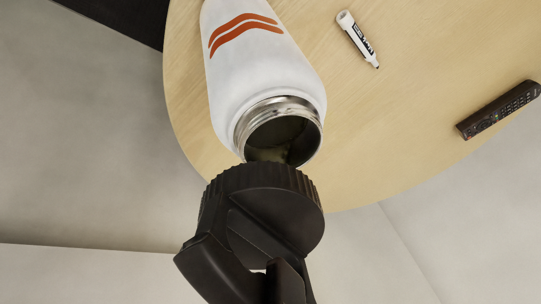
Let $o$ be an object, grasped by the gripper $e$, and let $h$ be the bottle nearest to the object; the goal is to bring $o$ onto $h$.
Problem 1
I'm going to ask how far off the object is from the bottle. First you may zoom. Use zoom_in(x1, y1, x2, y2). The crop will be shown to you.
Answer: zoom_in(100, 0, 400, 300)
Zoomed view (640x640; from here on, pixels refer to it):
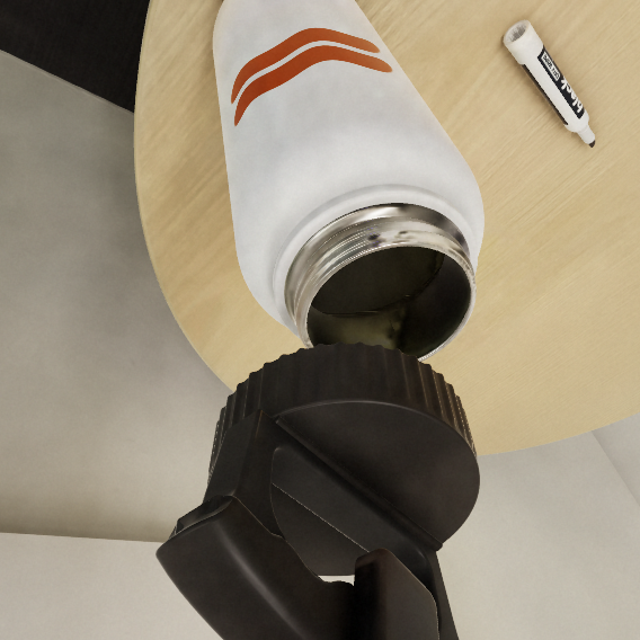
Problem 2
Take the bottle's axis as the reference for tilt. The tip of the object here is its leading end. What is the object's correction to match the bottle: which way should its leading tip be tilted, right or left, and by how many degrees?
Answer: Left, 7 degrees
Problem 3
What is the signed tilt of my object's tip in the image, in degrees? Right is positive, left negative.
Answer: 7°
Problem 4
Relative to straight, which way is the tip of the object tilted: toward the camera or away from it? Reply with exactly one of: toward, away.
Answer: away
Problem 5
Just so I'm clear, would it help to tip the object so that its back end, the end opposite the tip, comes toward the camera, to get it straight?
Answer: No
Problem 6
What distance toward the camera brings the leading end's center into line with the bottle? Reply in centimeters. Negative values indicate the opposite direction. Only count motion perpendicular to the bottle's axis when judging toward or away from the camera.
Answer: 0.4
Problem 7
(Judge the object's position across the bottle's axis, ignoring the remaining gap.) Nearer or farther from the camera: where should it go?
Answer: nearer
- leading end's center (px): (342, 439)
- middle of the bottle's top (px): (390, 315)
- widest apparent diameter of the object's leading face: 250 px
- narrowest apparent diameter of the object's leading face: 175 px
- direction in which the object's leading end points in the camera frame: [-0.07, -0.57, 0.82]
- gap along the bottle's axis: 3.6 cm
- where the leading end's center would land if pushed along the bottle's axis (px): (320, 345)
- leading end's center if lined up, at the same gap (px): (424, 406)
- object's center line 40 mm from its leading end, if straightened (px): (377, 584)
